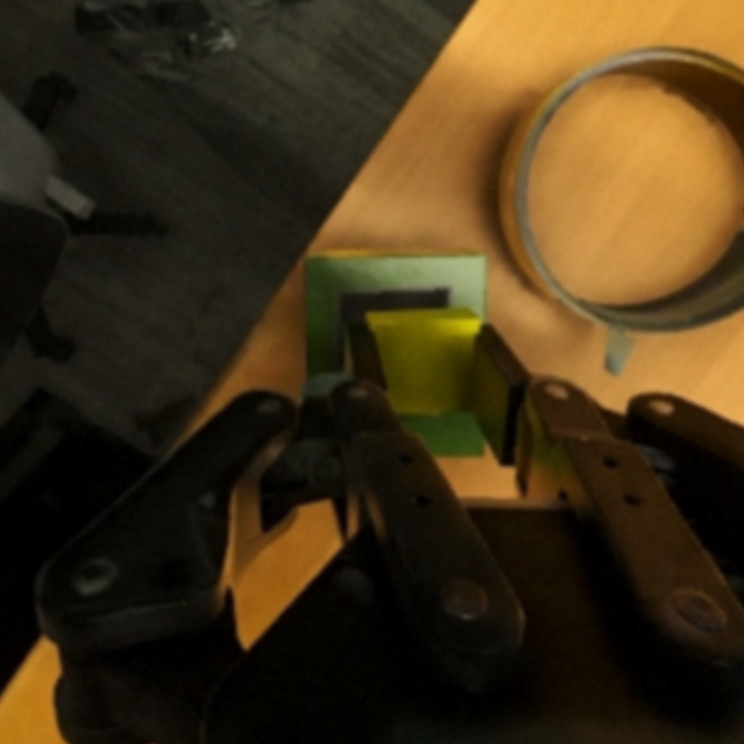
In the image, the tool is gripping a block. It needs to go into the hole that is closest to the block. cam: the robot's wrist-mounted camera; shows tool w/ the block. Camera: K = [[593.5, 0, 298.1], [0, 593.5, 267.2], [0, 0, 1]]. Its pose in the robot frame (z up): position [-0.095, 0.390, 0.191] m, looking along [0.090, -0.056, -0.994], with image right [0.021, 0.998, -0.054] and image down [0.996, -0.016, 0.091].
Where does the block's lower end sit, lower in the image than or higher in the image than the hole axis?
Lower

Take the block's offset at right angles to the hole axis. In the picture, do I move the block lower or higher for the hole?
Move it higher in the picture.

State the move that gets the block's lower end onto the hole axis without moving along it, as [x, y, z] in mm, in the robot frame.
[-3.1, -5.7, 0.0]

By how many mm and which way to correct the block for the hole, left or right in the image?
5.7 mm left

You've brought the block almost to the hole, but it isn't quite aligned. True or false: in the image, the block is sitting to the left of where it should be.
False

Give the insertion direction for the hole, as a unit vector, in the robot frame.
[0.00, 0.00, -1.00]

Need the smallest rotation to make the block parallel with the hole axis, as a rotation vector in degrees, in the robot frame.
[2, -4, 0]
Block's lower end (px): (412, 351)
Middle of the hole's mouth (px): (391, 338)
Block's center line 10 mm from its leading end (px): (418, 362)
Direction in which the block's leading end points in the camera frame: [0.02, -0.16, 0.99]
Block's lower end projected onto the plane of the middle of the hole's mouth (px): (410, 348)
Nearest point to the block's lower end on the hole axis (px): (392, 341)
